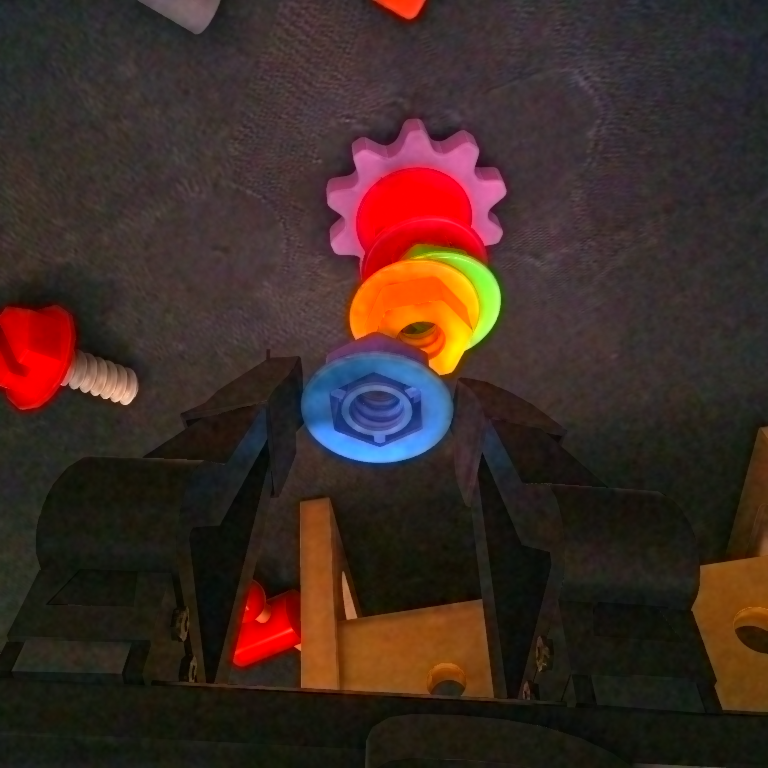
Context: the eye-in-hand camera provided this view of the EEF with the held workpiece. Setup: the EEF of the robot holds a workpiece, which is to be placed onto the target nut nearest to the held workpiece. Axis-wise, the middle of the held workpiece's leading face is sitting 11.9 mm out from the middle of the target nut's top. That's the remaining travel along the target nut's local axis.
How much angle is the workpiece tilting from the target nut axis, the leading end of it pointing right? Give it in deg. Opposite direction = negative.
+6.8

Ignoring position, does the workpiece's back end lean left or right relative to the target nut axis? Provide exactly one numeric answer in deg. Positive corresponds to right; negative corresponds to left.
-6.8

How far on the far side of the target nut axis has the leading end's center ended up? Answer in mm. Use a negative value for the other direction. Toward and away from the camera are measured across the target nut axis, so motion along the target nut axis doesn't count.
-1.8

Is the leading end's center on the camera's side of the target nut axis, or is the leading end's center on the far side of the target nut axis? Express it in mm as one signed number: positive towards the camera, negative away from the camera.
+1.8

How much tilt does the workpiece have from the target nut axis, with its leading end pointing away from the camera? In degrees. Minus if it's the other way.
-0.3

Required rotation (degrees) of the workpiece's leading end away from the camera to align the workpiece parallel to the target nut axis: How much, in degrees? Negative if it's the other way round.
+0.3
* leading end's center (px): x=378, y=375
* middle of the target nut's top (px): x=420, y=343
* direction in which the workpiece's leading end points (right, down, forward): [0.03, -0.67, 0.74]
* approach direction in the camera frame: [-0.09, -0.65, 0.75]
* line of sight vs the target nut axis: 38.8°
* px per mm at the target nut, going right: 4.0
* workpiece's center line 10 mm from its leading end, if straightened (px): x=382, y=403
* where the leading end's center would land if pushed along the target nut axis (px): x=374, y=344
